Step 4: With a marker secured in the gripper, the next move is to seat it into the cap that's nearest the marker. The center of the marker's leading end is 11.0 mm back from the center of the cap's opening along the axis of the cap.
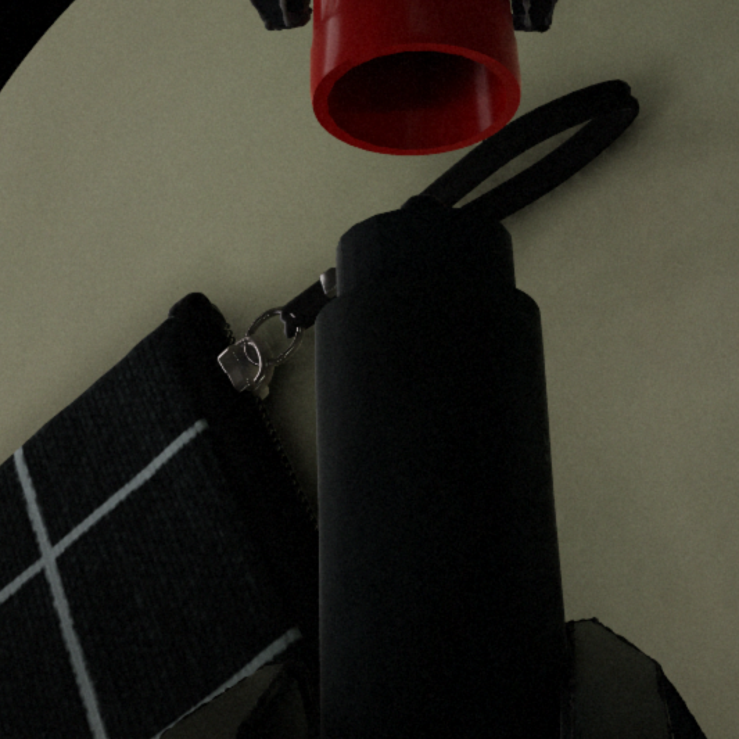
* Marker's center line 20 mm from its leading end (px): (432, 410)
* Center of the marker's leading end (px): (422, 196)
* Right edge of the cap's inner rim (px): (506, 97)
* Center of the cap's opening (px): (417, 102)
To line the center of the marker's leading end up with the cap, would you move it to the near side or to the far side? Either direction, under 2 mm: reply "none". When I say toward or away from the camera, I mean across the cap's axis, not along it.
none
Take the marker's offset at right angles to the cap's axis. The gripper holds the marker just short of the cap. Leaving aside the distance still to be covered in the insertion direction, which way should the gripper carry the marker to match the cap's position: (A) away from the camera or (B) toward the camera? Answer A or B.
A
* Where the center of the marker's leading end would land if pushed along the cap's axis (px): (416, 93)
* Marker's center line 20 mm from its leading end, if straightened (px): (434, 410)
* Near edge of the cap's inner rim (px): (414, 50)
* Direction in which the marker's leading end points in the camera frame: [-0.08, -0.88, 0.48]
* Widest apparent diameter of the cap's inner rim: 179 px
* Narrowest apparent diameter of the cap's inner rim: 98 px
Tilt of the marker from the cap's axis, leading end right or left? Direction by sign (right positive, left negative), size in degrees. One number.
1
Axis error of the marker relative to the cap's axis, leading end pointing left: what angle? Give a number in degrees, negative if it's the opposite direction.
-1
